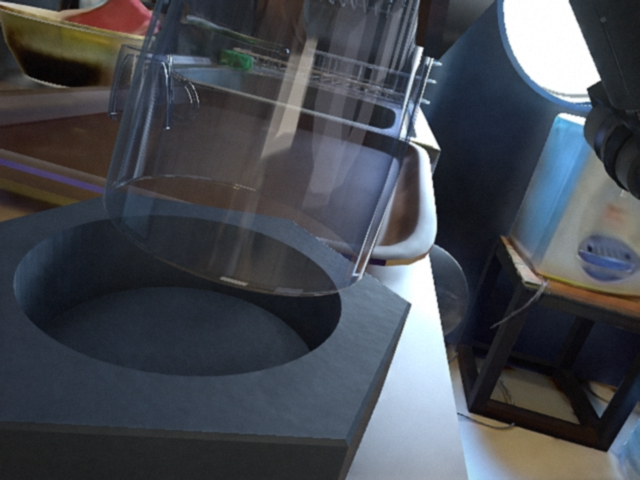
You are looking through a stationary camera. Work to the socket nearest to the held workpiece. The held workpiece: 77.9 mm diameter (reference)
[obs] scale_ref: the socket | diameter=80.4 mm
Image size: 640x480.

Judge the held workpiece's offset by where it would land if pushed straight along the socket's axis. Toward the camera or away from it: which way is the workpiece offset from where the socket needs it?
Away
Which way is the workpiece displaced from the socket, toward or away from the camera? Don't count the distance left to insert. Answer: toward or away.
away
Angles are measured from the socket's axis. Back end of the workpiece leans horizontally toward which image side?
Right
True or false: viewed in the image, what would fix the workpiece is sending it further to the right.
False
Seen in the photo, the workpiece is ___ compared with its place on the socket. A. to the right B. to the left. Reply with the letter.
A
